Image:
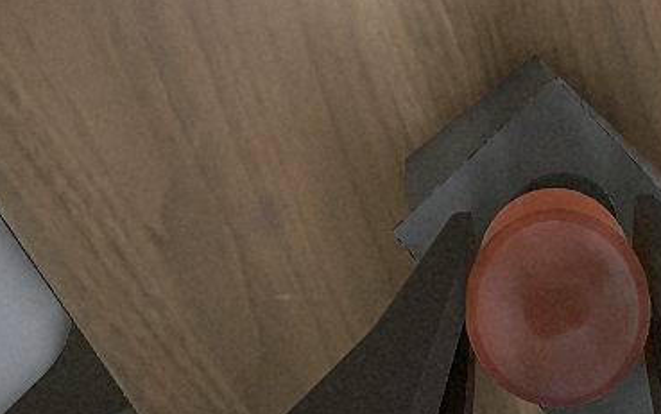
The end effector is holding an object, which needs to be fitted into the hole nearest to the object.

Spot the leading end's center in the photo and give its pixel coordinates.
(554, 267)
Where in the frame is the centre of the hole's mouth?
(561, 237)
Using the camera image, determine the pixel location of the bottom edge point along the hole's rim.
(562, 304)
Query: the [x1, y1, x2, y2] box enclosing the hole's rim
[499, 172, 624, 304]
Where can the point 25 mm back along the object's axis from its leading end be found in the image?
(557, 307)
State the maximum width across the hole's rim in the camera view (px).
132 px
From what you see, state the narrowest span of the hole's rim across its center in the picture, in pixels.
124 px
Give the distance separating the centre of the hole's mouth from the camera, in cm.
16.4 cm
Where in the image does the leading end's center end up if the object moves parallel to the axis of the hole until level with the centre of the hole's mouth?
(550, 237)
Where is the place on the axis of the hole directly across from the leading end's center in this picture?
(569, 266)
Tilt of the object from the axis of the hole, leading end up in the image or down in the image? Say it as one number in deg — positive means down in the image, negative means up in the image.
-2
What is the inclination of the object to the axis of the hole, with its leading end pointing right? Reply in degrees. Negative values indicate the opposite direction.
+1
